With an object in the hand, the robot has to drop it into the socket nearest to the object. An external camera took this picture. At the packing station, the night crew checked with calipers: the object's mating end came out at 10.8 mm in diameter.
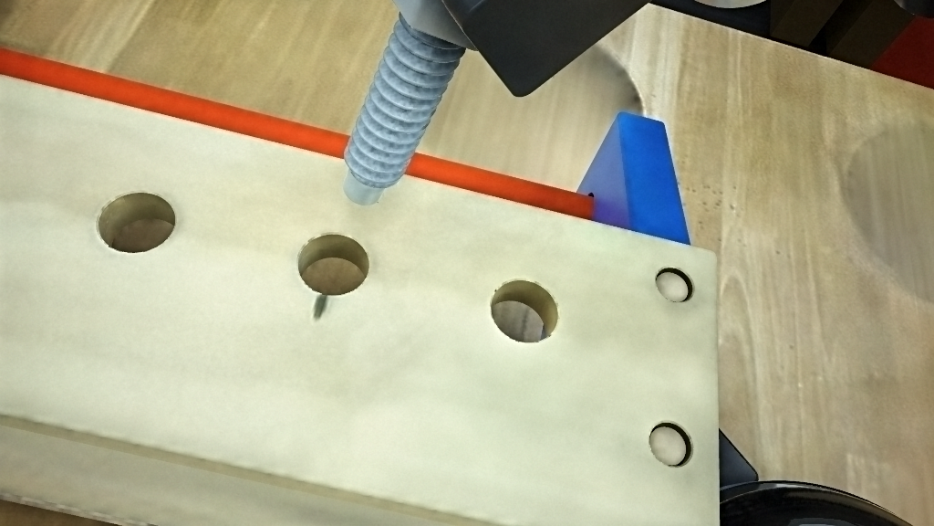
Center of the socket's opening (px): (333,263)
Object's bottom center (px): (361,191)
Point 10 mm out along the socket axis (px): (334,238)
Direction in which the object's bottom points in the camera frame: [-0.40, 0.57, 0.72]
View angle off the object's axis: 45°
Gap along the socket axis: 21.0 mm
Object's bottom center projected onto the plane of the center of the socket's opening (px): (356,249)
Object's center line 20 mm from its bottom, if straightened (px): (366,119)
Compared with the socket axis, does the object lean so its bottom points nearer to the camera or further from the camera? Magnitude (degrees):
8° nearer
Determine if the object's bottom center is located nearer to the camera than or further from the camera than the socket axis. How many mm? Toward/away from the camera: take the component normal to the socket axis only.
3.5 mm further
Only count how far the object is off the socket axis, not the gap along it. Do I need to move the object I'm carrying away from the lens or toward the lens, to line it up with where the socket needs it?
I need to move it toward the lens.
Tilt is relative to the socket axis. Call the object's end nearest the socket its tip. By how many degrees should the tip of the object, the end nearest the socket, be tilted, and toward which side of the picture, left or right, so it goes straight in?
14° to the right
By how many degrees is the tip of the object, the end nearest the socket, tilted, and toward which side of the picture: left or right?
14° to the left
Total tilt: 16°
